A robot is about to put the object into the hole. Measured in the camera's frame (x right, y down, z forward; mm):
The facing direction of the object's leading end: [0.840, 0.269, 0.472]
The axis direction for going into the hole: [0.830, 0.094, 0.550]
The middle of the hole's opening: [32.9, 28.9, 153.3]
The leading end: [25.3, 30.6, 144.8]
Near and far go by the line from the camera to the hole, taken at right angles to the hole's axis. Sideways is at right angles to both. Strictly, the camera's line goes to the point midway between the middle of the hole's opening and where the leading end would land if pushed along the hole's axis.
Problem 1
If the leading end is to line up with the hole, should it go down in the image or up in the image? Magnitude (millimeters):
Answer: Up, 3.3 mm
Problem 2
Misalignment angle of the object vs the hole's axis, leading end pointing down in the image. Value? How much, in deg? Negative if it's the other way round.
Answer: 11
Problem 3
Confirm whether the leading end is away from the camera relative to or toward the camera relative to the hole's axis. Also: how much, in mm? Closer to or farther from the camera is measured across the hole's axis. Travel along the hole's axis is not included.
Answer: Toward, 2.3 mm
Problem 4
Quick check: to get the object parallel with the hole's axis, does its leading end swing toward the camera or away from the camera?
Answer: Away
